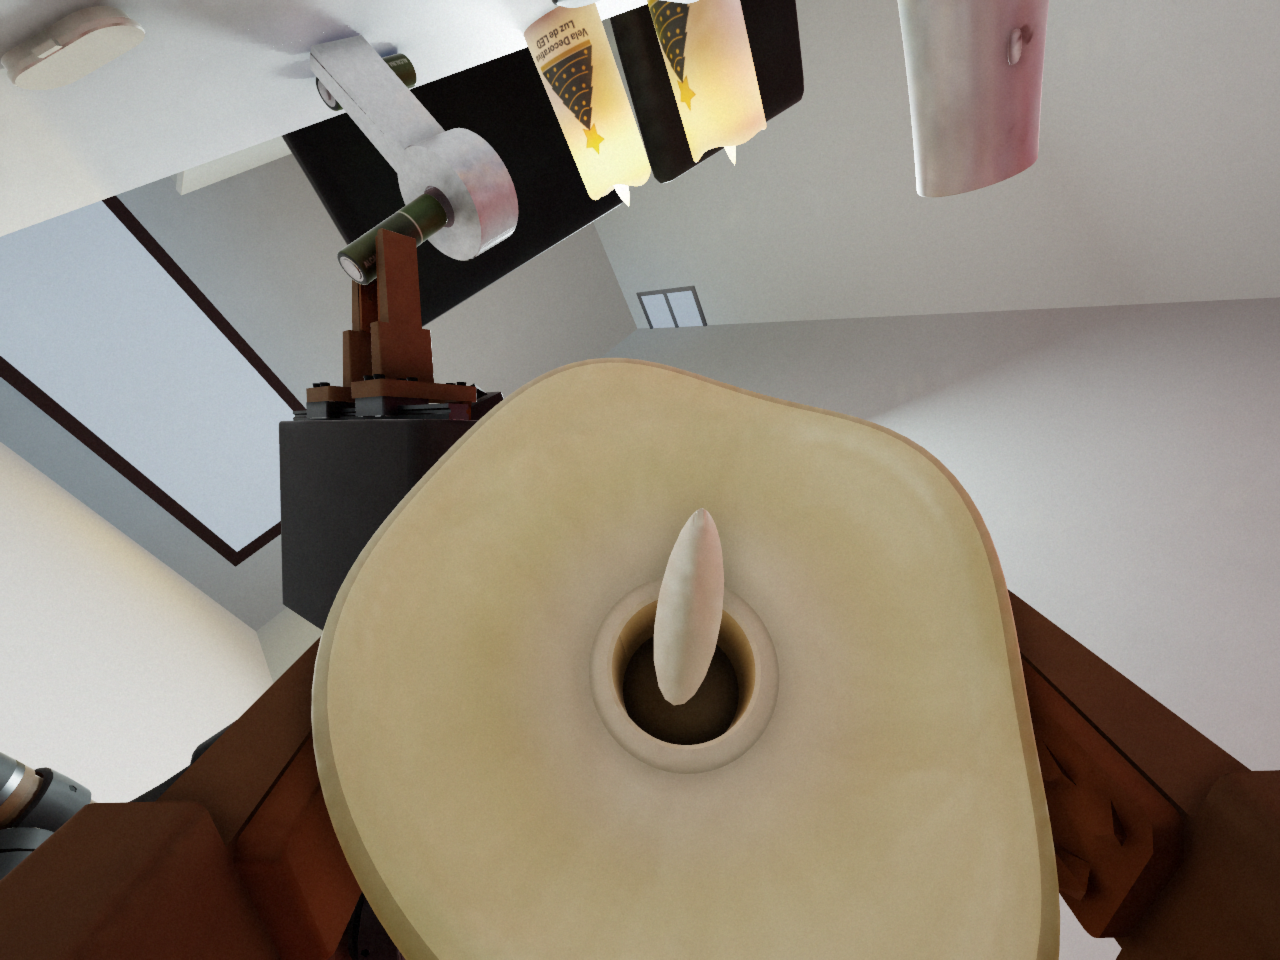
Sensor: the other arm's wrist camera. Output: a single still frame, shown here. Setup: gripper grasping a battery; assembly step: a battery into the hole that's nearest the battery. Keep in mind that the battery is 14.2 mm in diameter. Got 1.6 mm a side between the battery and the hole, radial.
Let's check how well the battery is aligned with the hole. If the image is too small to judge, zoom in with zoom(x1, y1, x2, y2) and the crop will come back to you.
zoom(330, 120, 500, 290)
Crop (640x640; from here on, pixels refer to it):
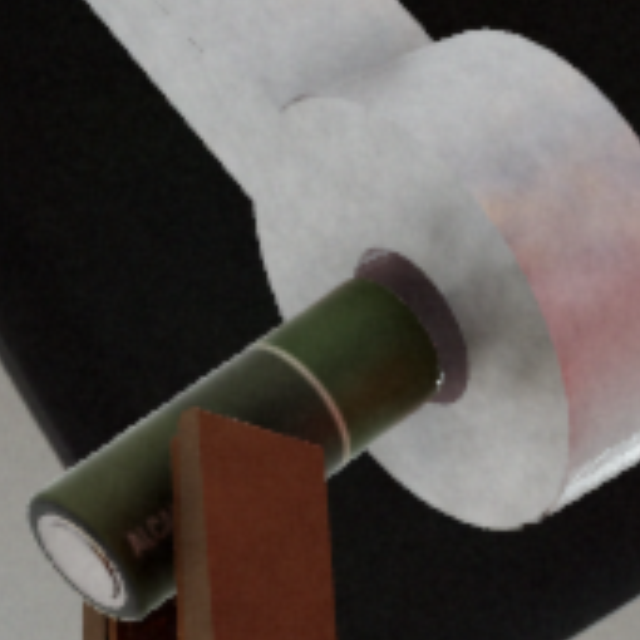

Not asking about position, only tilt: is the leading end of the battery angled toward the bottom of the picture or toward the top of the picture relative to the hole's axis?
Up

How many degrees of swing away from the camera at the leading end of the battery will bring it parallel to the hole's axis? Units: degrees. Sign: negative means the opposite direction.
0.1

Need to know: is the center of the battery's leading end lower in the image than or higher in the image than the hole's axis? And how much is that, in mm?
0 mm

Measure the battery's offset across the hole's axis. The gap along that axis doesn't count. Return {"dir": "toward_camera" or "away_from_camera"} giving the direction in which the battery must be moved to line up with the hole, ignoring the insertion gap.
{"dir": "away_from_camera"}

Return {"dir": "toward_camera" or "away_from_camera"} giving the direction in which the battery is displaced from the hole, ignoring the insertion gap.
{"dir": "toward_camera"}

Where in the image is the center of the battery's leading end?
[401, 332]

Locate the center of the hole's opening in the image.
[411, 328]

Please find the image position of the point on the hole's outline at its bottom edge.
[453, 403]

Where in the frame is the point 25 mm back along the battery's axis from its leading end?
[250, 440]

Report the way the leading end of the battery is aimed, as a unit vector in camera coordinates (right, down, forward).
[0.47, -0.74, 0.48]

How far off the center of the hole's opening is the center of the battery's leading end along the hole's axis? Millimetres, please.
4 mm

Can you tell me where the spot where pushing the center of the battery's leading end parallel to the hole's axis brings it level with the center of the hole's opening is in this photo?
[423, 321]

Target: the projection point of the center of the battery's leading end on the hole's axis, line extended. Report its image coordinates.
[389, 339]

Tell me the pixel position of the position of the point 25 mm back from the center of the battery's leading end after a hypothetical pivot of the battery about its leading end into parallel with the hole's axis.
[233, 415]
